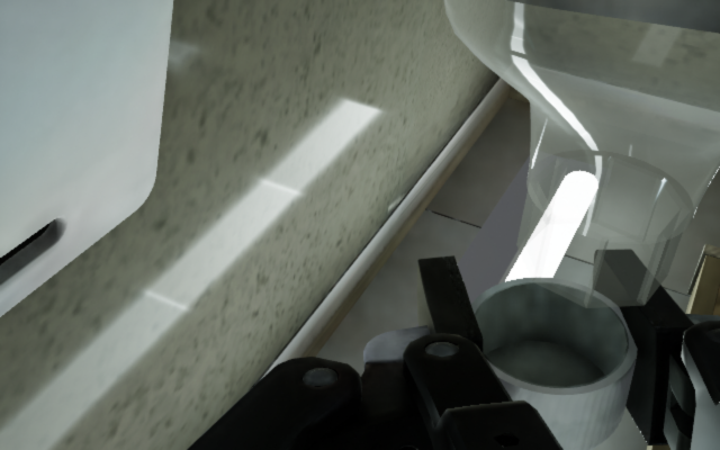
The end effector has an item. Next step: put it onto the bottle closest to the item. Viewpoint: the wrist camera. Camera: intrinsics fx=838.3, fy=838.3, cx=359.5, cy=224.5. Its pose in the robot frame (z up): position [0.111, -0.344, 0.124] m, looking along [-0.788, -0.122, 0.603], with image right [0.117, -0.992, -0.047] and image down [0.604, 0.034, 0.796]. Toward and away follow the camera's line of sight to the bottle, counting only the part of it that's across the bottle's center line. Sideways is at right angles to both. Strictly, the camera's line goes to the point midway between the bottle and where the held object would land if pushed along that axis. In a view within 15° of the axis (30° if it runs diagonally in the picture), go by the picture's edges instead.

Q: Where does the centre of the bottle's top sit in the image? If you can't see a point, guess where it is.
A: (590, 259)

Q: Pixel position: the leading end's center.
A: (549, 331)

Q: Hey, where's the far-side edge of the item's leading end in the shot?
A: (563, 279)

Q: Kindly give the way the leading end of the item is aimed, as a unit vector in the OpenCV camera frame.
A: [-0.03, -0.81, -0.59]

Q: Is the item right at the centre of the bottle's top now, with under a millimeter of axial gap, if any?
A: no

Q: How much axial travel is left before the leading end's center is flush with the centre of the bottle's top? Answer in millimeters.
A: 14.3 mm

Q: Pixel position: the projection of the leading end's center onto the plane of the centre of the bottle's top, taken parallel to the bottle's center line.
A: (565, 269)

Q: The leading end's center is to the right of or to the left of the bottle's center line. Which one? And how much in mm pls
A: 3.6 mm left

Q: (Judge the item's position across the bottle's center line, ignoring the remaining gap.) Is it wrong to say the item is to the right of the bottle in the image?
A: Yes

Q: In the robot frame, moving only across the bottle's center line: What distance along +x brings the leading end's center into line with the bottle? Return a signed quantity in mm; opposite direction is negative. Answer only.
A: -2.1

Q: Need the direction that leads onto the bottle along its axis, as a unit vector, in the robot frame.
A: [0.00, 0.00, -1.00]

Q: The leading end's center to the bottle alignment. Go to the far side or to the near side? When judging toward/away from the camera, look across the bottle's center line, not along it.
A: far side

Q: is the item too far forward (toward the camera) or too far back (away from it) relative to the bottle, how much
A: too far forward, 4.3 mm

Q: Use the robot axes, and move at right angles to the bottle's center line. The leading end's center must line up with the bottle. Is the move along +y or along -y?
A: -y

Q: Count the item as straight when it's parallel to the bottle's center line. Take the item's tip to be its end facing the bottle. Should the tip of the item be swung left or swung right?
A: It should be swung right.

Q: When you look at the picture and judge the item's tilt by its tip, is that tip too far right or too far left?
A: The tip is too far left.

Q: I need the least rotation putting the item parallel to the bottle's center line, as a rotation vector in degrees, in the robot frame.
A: [-4, -2, 0]

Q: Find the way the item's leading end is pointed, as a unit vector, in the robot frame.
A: [-0.03, 0.07, -1.00]

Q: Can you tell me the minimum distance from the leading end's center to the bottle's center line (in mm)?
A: 5.6
